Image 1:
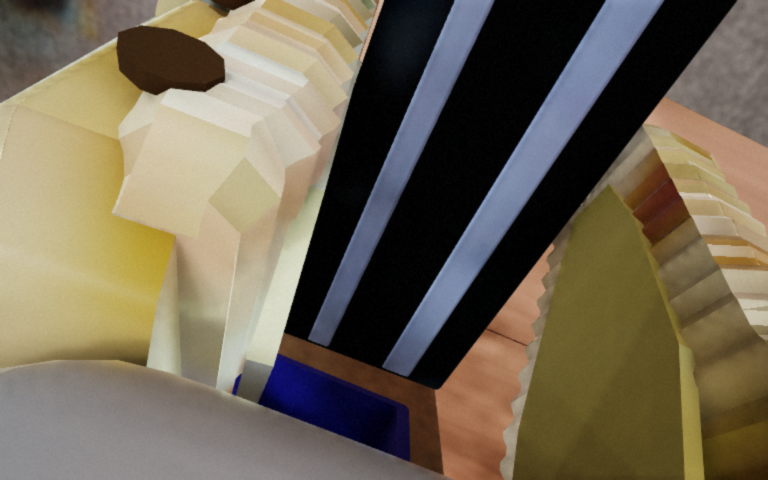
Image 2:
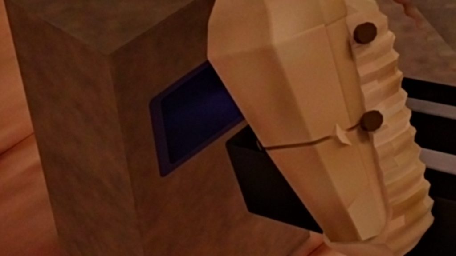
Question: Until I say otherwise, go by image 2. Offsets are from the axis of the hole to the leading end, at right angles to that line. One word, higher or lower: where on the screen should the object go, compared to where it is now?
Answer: higher
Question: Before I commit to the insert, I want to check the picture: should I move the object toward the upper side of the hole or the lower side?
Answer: Move it toward the upper side in the picture.
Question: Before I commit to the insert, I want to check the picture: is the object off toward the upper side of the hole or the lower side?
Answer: It's off toward the lower side in the picture.
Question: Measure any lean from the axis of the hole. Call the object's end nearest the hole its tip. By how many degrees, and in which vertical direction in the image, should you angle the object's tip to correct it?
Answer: 11° up
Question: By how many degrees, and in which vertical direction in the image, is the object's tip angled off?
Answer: 11° down
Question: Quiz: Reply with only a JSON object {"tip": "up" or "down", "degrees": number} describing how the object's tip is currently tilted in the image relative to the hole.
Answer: {"tip": "down", "degrees": 11}
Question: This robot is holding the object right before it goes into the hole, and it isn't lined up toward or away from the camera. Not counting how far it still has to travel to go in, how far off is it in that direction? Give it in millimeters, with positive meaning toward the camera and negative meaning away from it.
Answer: -1.2 mm
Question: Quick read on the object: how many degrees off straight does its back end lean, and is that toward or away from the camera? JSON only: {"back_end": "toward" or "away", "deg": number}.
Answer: {"back_end": "toward", "deg": 11}
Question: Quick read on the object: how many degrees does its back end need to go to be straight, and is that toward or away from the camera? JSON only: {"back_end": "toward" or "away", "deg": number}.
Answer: {"back_end": "away", "deg": 11}
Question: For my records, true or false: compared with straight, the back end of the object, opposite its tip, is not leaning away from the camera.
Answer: True
